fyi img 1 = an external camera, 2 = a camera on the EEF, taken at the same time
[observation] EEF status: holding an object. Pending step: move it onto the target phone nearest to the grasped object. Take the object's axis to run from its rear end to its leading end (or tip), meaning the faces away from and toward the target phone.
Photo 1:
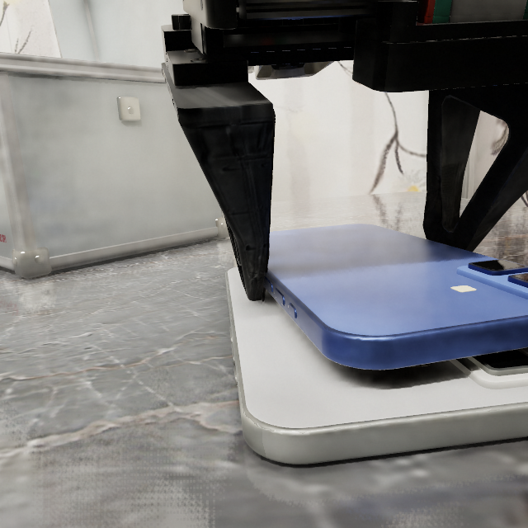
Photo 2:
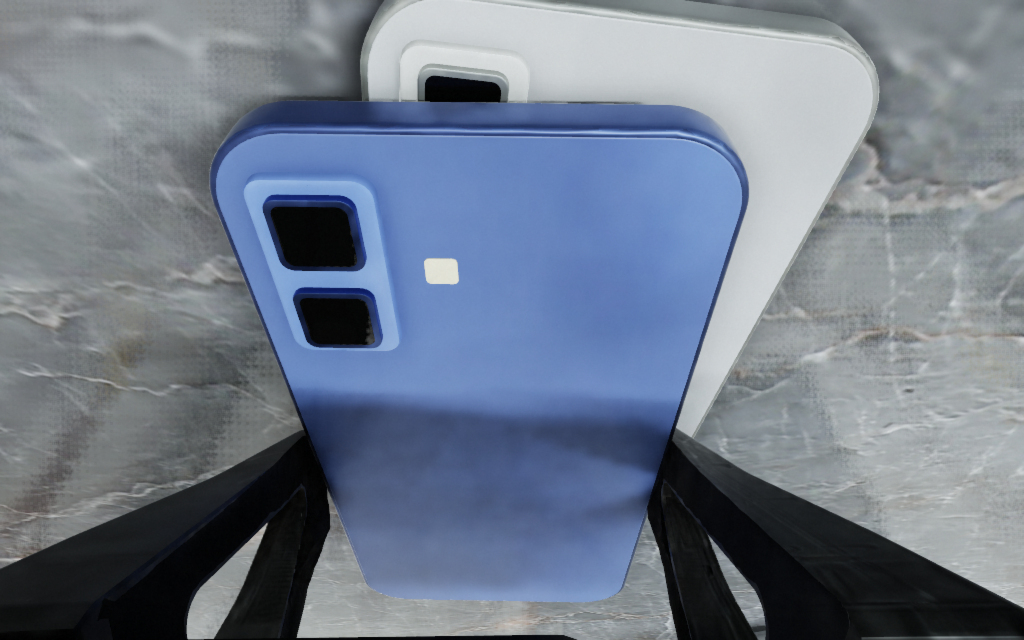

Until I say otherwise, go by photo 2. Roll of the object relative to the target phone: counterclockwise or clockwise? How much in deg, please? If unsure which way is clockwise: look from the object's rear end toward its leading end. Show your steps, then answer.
Across its leading end, its midline runs from (321, 429) to (660, 434)
Matched to the target phone, that would run from (318, 418) to (656, 444)
So it's rolled about 6° counterclockwise
Answer: Counterclockwise, 6°
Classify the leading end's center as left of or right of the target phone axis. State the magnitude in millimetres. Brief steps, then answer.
Leading end at (490, 431), target phone at (551, 383)
Gap along the axis ≈ 5.8 mm
Pushed straight on, it lands at (491, 409)
Its miss has a component of 60.1 px left
Scale that way ≈ 4.71 px/mm
Offset = 60.1 / 4.71 = 12.8 mm
Answer: Left, 12.8 mm
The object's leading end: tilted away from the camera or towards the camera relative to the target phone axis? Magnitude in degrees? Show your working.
If it were straight, the object would be seen about 56° from end-on
It's seen about 55° from end-on
Its rear end leans 56 - 55 = 1° towards the camera, so its leading end points away from the camera
Answer: Away, 1°
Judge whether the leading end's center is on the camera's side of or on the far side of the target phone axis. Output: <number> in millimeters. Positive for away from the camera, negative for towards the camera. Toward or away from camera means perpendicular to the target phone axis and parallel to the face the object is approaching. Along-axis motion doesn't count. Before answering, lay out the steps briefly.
Photo 2: leading end at (490, 431), target phone at (551, 383)
Photo 1: leading end at (360, 275), target phone at (336, 302)
Let g be the gap along the axis, d the offset away from photo 2's camera, and s the offset to the right in photo 2
s ≈ -12.8 mm
In photo 2 it looks 9.7 mm out along the axis: 0.78 g + 0.62 d + 0.04 s = 9.7
In photo 1 it looks 9.4 mm out along the axis: 0.96 g + 0.28 d - 0.1 s = 9.4
Solving: g = 5.8 mm, d = 9.2 mm
Answer: 9.2
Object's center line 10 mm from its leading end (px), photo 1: (360, 247)
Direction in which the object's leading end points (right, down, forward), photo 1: [0.06, 0.97, 0.22]
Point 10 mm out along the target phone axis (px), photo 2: (553, 423)
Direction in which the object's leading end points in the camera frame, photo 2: [0.02, -0.71, 0.70]
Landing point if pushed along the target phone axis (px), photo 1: (361, 291)
